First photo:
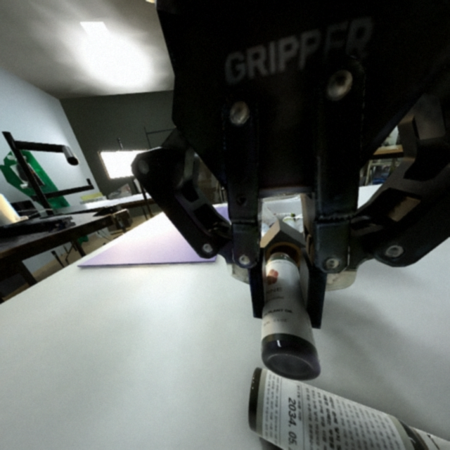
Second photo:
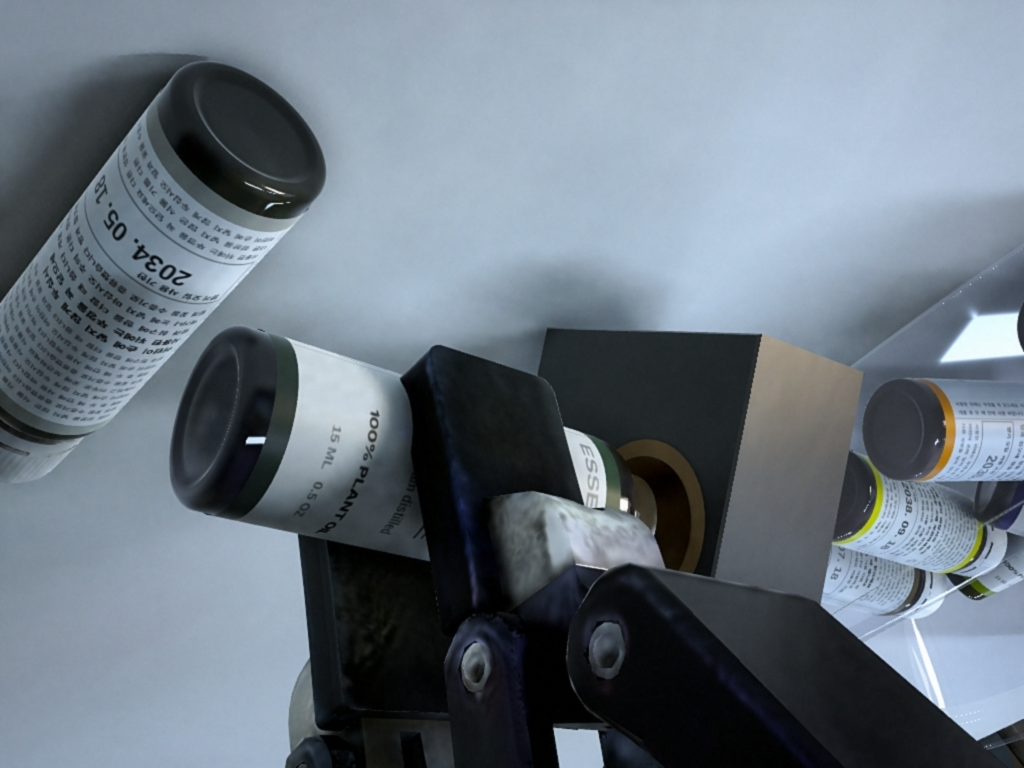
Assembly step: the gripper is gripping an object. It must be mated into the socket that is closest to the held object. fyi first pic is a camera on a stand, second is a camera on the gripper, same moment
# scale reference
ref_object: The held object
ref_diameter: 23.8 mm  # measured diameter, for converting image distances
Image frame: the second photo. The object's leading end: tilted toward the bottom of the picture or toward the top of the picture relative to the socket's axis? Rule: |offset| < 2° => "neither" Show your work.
Leading end at [620, 523]
50 mm back along its center line: [347, 450]
If it were straight, that would be at [348, 471]
The difference has a component of 20.5 px toward the top of the picture
At about 7.61 px/mm, that's 20.5 / 7.61 = 2.7 mm
Its rear end leans asin(2.7 / 50) = 3° that way, so its leading end points toward the bottom of the picture
Answer: down
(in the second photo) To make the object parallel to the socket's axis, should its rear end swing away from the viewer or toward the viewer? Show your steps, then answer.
If it were straight, the object would be seen about 46° from end-on
It's seen about 48° from end-on
Its rear end leans 48 - 46 = 2° away from the viewer, so its leading end points toward the viewer
Answer: toward
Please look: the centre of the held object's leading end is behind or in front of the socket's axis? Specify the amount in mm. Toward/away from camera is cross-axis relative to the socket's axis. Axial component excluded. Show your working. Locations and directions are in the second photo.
The second photo: leading end at [620, 523], socket at [635, 528]
The first photo: leading end at [279, 260], socket at [283, 257]
Let g be the gap along the axis, d the offset away from the second photo's camera, and s the offset downward in the second photo
s ≈ -0.3 mm
In the second photo it looks 2.4 mm out along the axis: 0.71 g + 0.7 d = 2.4
In the first photo it looks -3.4 mm across the axis (right is positive): 0.74 d + 0.68 s = -3.4
Solving: g = 7.6 mm, d = -4.3 mm
Answer: in front, 4.3 mm
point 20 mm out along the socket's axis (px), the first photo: [286, 272]
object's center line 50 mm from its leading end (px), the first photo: [285, 320]
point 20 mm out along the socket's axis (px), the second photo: [544, 511]
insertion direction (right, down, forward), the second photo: [0.78, 0.21, 0.59]
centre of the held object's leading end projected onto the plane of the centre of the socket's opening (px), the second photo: [654, 529]
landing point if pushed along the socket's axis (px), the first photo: [279, 255]
